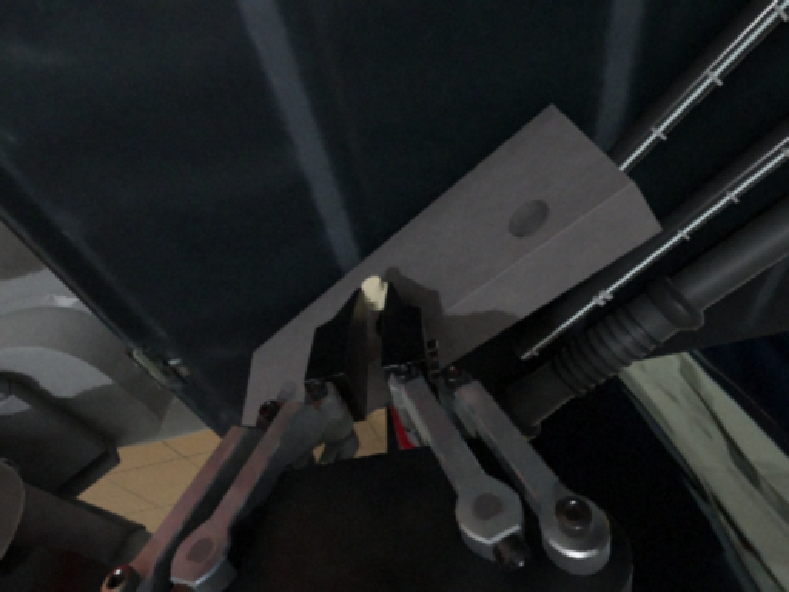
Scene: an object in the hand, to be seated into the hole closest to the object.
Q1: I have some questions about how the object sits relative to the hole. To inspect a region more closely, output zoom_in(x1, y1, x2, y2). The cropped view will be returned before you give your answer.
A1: zoom_in(300, 240, 460, 400)
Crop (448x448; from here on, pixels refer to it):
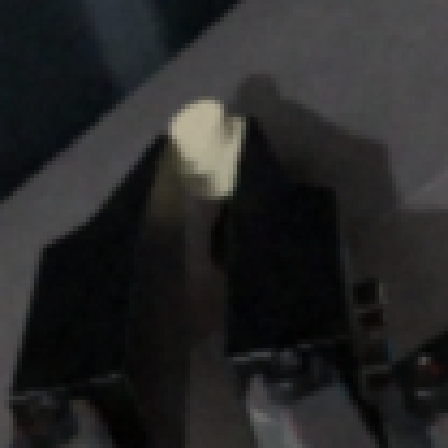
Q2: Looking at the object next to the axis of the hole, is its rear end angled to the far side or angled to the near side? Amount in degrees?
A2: Near side, 8°
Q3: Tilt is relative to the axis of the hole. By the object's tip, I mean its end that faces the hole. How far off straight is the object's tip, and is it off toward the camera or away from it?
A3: 8°, away from the camera
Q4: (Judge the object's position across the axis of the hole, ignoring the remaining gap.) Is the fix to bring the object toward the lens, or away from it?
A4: Away from the lens, 1.7 mm.
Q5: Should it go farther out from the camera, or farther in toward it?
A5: Farther out from the camera, 1.7 mm.
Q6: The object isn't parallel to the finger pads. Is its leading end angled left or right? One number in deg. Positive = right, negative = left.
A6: 7
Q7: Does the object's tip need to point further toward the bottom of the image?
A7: No
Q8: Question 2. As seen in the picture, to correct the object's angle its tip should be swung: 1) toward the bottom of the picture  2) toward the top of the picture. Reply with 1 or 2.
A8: 2
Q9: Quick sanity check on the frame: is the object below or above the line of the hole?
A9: Above
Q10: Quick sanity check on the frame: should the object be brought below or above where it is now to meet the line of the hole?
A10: Below
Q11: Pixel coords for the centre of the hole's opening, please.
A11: (246,224)
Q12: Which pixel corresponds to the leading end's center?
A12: (223,171)
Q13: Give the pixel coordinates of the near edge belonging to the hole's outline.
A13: (272,243)
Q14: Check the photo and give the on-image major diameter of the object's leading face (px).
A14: 82 px
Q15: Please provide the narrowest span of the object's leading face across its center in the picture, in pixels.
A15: 50 px
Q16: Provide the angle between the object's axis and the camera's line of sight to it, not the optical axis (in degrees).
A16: 53°
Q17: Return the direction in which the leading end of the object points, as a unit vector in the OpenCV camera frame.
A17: [0.36, 0.71, 0.61]
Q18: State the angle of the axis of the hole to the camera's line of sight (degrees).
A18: 55°
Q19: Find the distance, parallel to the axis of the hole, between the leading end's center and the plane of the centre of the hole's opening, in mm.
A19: 9.8 mm
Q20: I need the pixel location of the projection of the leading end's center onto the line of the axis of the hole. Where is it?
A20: (200,193)
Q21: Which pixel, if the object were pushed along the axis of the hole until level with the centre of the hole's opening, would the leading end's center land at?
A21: (269,203)
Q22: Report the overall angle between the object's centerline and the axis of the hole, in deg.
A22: 22°
